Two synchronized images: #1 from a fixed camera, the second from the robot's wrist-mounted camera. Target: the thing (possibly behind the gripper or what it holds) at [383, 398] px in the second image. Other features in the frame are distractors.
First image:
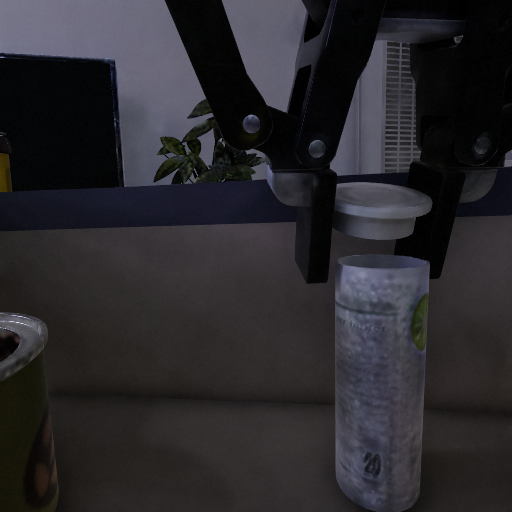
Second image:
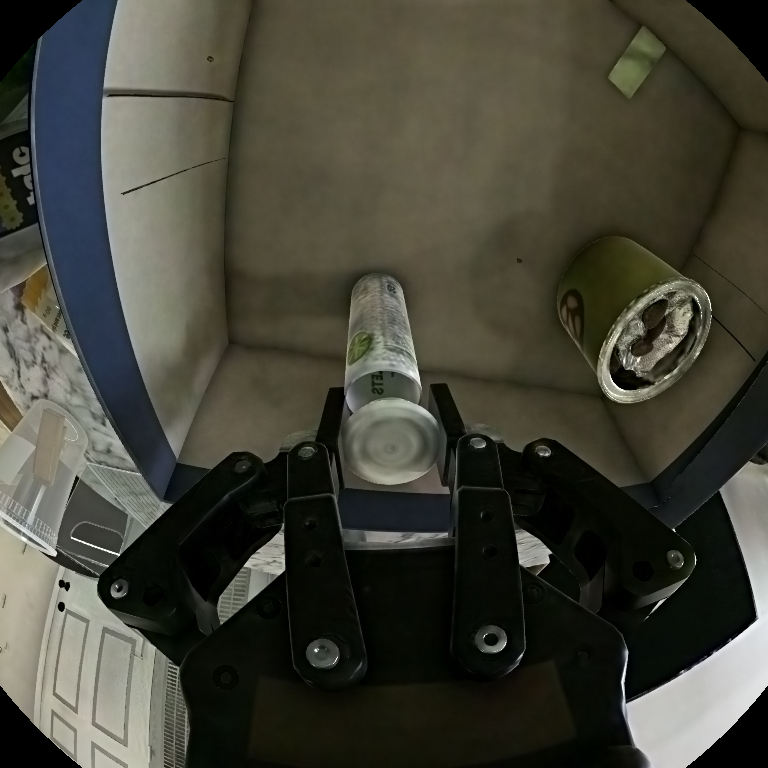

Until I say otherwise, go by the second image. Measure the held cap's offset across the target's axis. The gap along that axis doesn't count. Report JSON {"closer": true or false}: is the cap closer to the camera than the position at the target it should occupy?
{"closer": false}
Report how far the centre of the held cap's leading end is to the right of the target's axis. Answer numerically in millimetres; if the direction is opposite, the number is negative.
1.7
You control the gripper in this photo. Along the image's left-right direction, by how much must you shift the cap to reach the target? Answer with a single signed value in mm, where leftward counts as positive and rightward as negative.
+1.7 mm
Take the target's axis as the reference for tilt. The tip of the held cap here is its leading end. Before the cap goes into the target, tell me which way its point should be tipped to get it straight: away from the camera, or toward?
Toward
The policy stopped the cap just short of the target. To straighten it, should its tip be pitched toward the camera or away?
Its tip should be pitched toward the camera.
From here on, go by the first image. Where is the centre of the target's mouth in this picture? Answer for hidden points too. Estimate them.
(380, 261)
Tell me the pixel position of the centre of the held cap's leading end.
(370, 225)
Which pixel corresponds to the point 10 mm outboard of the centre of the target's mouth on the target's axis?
(381, 231)
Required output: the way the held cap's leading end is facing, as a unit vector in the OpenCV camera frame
[-0.01, 0.91, 0.41]
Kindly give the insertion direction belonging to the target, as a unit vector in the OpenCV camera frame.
[0.03, 0.99, 0.15]
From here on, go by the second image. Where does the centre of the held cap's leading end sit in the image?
(390, 430)
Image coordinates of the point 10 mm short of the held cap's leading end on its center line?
(391, 447)
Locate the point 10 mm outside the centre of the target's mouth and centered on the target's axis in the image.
(384, 418)
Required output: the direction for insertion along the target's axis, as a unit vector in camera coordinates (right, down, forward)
[-0.04, -0.68, 0.73]
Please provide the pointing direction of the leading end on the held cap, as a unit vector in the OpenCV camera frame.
[-0.03, -0.46, 0.89]
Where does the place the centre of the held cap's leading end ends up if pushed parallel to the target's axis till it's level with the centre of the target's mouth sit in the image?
(388, 406)
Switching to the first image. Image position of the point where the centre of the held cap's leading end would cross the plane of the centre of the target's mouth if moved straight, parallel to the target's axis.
(369, 259)
